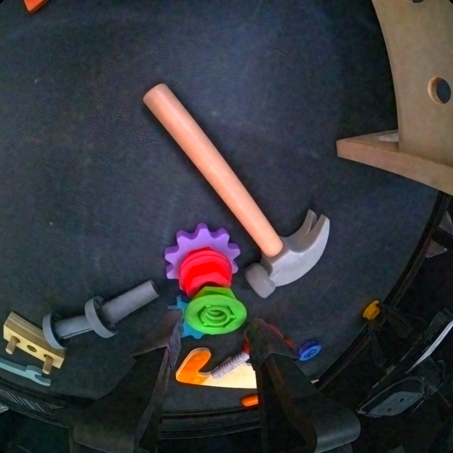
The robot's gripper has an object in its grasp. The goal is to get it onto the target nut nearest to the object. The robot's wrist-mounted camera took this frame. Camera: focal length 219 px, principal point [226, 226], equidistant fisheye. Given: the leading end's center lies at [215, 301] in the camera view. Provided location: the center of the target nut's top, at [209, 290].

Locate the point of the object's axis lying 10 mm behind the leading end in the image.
[215, 314]

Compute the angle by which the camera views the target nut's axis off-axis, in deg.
42.5°

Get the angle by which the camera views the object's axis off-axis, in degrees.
47.2°

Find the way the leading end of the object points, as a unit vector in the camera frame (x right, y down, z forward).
[-0.04, -0.46, 0.88]

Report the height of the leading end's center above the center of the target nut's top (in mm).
5.6 mm

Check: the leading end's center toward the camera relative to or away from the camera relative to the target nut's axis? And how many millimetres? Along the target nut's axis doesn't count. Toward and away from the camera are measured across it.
Away, 4.9 mm

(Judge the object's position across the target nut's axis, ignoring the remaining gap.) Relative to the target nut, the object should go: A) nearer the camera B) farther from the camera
A

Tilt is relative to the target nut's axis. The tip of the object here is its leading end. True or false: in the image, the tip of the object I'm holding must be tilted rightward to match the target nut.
False

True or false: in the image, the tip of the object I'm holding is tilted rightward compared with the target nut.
True
